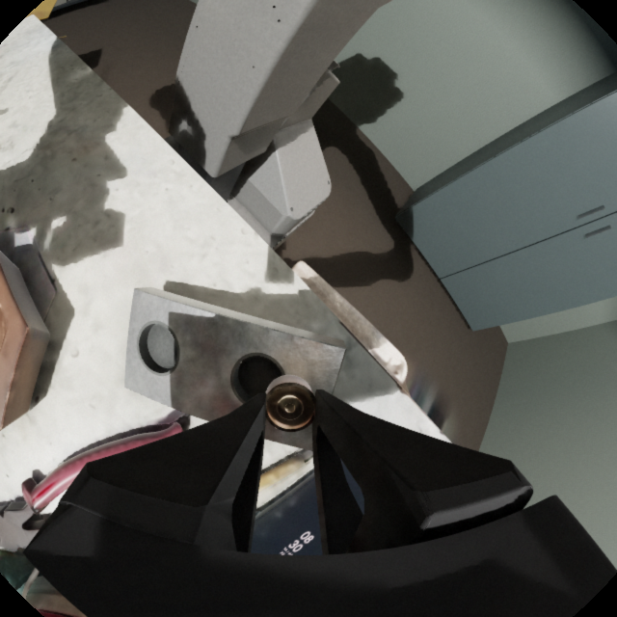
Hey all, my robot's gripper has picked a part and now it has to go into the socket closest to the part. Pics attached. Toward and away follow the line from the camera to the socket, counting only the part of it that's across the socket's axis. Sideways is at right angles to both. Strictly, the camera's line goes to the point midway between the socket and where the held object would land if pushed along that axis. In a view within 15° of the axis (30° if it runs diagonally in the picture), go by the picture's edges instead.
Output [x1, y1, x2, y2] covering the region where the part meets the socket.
[170, 310, 360, 500]
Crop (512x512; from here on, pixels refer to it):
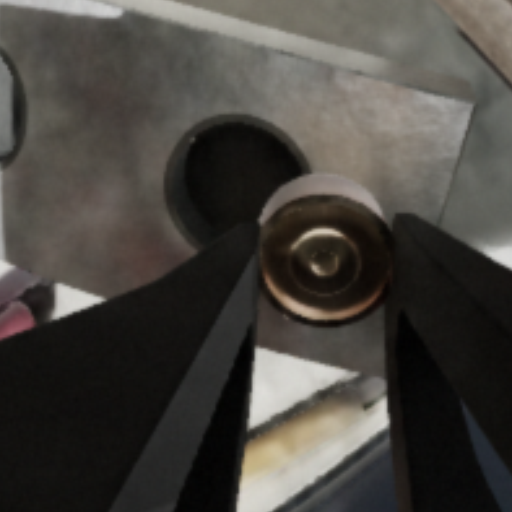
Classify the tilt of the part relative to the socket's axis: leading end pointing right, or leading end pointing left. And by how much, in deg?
4° left
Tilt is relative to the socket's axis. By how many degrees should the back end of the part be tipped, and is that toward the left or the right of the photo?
4°, toward the left.
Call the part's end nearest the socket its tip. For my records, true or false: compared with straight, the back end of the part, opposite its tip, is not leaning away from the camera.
True
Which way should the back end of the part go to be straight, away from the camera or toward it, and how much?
Away from the camera, 3 degrees.
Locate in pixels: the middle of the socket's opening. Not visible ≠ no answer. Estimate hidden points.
[238, 193]
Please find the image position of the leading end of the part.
[322, 236]
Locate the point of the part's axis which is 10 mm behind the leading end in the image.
[322, 264]
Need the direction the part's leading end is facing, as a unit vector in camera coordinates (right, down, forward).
[-0.06, -0.08, 1.00]
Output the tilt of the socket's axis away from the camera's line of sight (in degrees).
24
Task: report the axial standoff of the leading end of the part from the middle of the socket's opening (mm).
15
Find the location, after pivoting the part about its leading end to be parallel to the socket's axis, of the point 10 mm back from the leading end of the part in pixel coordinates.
[315, 266]
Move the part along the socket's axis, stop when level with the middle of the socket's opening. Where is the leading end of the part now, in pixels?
[331, 198]
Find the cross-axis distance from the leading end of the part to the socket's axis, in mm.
16
